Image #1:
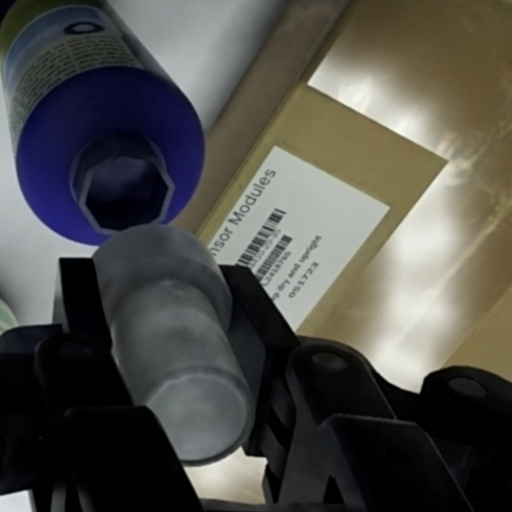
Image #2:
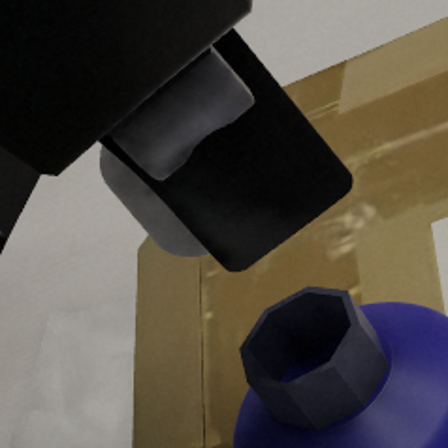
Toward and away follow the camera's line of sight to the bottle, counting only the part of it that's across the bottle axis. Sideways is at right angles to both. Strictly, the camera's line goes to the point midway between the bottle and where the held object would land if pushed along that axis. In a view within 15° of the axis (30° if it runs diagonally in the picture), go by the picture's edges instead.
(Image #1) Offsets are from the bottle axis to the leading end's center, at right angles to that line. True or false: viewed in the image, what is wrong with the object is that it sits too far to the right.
False
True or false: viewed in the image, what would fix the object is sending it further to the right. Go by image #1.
True
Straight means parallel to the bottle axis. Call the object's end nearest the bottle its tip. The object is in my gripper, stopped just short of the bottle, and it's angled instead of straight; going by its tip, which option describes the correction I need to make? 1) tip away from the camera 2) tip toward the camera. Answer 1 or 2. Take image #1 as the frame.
2
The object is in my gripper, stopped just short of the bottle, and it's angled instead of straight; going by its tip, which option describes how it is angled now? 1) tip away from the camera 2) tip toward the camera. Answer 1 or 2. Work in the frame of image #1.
1
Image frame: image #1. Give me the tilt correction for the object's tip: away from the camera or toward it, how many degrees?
Toward the camera, 4.4°
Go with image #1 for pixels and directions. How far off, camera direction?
4.6 mm too far from the camera.
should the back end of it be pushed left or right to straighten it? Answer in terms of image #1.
right
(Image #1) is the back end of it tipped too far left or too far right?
left
